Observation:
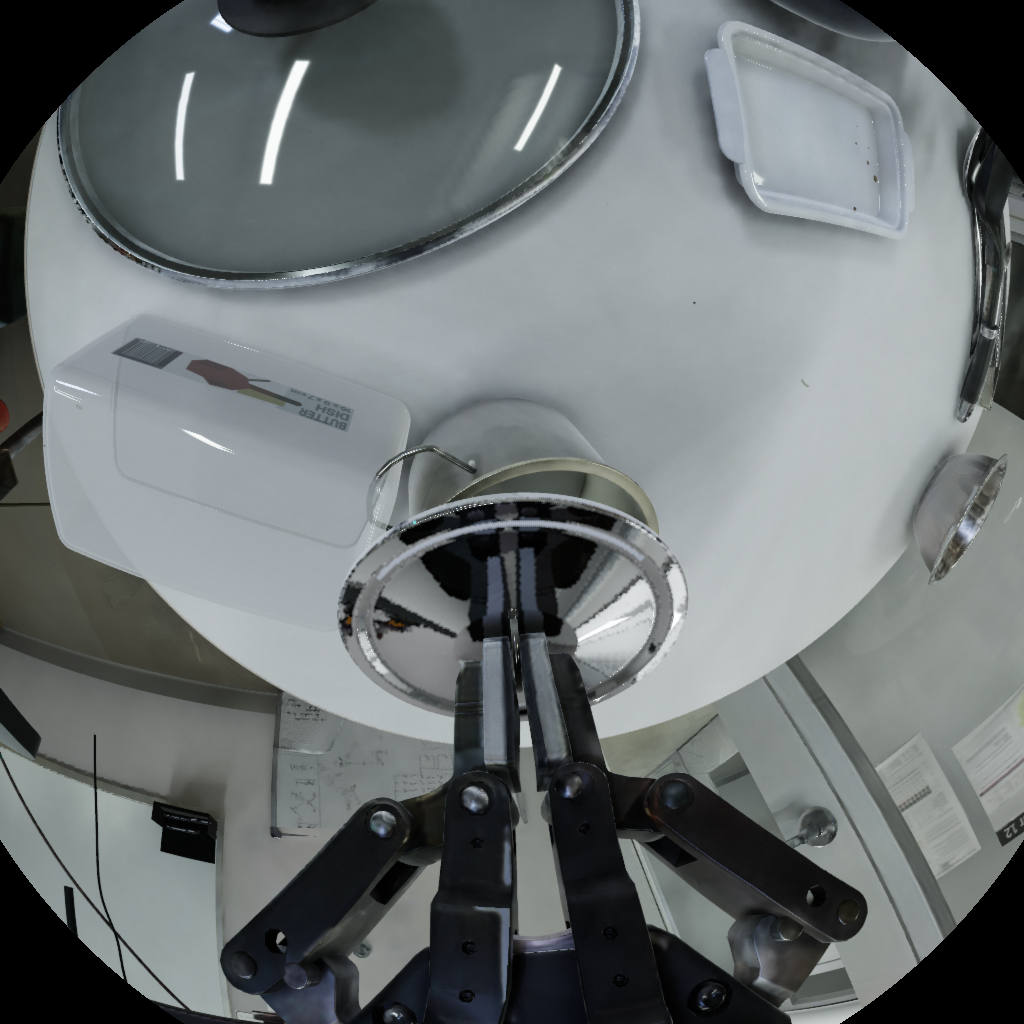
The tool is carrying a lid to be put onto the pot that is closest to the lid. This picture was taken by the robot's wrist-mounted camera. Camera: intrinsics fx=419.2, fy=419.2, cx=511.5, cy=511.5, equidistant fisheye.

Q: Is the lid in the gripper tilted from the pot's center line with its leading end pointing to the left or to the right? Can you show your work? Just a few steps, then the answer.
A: Leading end at (515, 638)
10 mm back along its center line: (517, 667)
If it were straight, that would be at (523, 666)
The difference has a component of 6.1 px to the left
At about 3.7 px/mm, that's 6.1 / 3.7 = 1.6 mm
Its back end leans asin(1.6 / 10) = 9° that way, so its leading end points to the right
Answer: right

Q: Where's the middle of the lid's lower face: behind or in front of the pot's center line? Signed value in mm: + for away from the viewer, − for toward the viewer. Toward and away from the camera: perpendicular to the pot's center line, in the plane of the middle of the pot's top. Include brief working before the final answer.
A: Leading end at (515, 638), pot at (538, 579)
Gap along the axis ≈ 32.5 mm
Pushed straight on, it lands at (493, 564)
Its miss has a component of 29.5 px toward the viewer
Scale that way ≈ 1.99 px/mm
Offset = 29.5 / 1.99 = 14.8 mm
Answer: -14.8

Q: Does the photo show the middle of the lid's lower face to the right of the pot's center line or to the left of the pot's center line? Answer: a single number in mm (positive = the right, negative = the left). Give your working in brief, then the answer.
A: Leading end at (515, 638), pot at (538, 579)
Gap along the axis ≈ 32.5 mm
Pushed straight on, it lands at (493, 564)
Its miss has a component of 37.9 px to the left
Scale that way ≈ 2.85 px/mm
Offset = 37.9 / 2.85 = 13.3 mm
Answer: -13.3

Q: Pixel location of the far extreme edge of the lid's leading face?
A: (546, 711)

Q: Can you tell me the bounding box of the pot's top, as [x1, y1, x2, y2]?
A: [403, 458, 659, 659]

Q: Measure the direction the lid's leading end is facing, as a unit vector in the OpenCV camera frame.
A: [-0.06, -0.59, 0.81]

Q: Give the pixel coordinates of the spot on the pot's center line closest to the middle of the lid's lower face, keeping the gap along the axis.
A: (566, 650)
